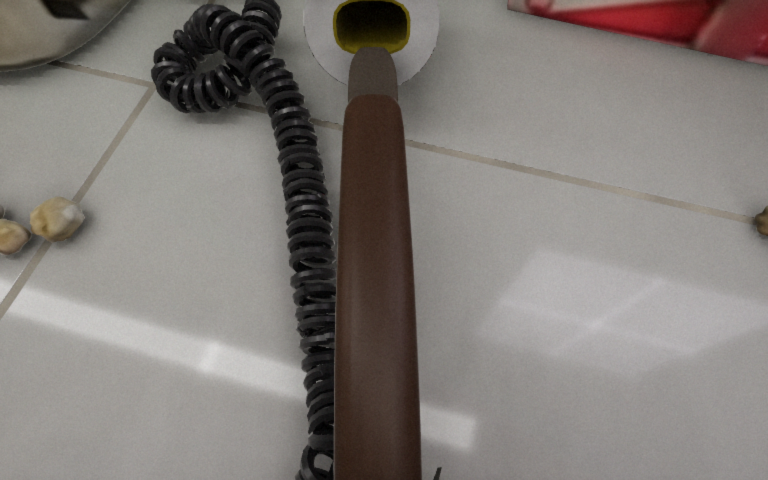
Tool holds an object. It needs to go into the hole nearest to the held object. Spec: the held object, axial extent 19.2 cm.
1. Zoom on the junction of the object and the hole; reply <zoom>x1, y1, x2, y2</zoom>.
<zoom>220, 0, 480, 260</zoom>
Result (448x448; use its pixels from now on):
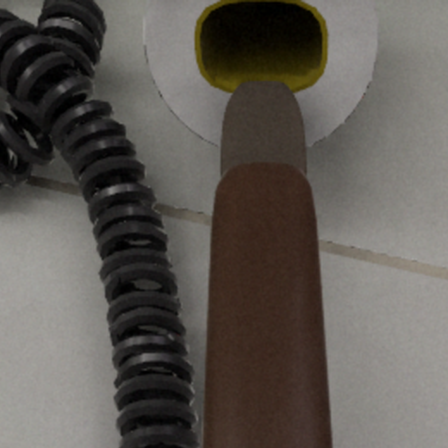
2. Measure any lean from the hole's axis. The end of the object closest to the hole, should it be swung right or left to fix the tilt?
It should be swung right.
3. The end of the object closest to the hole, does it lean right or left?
It leans left.
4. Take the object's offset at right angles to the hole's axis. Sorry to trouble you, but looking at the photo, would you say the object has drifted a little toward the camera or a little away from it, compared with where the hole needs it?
away
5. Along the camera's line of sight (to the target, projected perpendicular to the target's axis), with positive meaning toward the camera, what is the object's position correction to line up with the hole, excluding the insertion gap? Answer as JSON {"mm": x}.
{"mm": 4.1}
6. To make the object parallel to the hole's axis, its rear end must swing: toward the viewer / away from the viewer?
toward
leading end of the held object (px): [262, 82]
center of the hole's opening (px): [261, 47]
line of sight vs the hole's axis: 21.1 degrees
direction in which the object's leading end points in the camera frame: [-0.02, -0.90, 0.43]
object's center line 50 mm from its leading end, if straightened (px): [256, 234]
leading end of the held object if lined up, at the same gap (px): [260, 60]
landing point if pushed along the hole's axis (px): [263, 70]
